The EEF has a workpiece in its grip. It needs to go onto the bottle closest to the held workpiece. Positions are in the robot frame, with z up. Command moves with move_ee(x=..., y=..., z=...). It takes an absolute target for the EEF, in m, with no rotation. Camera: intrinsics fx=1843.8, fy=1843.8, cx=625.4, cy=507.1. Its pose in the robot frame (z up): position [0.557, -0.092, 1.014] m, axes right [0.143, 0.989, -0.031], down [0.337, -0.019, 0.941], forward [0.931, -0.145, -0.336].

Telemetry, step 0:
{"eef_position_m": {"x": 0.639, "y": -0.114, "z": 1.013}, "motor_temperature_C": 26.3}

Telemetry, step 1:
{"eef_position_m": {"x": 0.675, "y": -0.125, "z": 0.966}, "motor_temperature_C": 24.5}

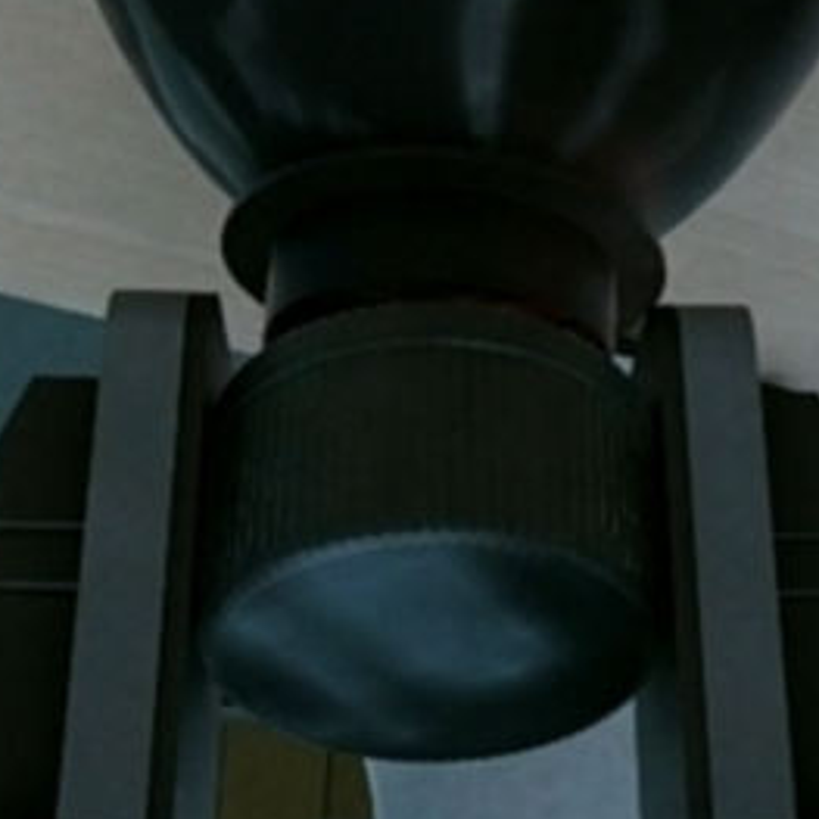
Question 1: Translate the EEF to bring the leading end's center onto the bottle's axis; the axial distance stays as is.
move_ee(x=0.675, y=-0.125, z=0.966)
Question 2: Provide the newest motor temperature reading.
24.5 C
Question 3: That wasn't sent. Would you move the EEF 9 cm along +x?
move_ee(x=0.765, y=-0.125, z=0.966)
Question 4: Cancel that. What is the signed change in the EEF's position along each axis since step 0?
{"x": 0.036, "y": -0.011, "z": -0.047}
